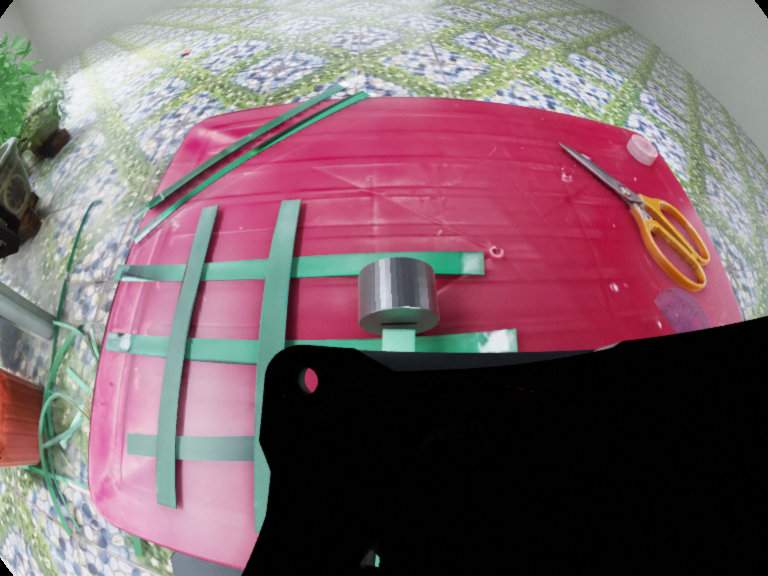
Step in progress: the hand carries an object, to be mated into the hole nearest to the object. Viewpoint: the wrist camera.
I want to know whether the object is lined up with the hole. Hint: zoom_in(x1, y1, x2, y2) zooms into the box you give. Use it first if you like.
zoom_in(330, 290, 430, 390)
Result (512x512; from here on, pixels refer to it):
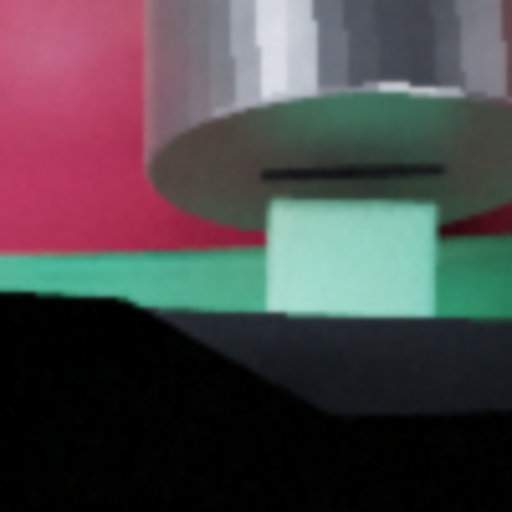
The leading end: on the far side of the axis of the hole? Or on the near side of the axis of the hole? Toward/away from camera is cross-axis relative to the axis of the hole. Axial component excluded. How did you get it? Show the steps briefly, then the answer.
Leading end at (353, 202), hole at (354, 172)
Gap along the axis ≈ 4.5 mm
Pushed straight in, it lands at (351, 158)
Its miss has a component of 14.4 px to the near side
Scale that way ≈ 3.56 px/mm
Offset = 14.4 / 3.56 = 4.0 mm
So: near side
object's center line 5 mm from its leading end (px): (352, 251)
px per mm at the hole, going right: 10.1
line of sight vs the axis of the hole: 70 degrees
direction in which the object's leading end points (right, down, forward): [0.03, -0.90, 0.44]
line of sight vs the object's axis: 71 degrees
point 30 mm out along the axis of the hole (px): (369, 471)
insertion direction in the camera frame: [-0.03, -0.89, 0.45]
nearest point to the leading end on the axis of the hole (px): (356, 215)
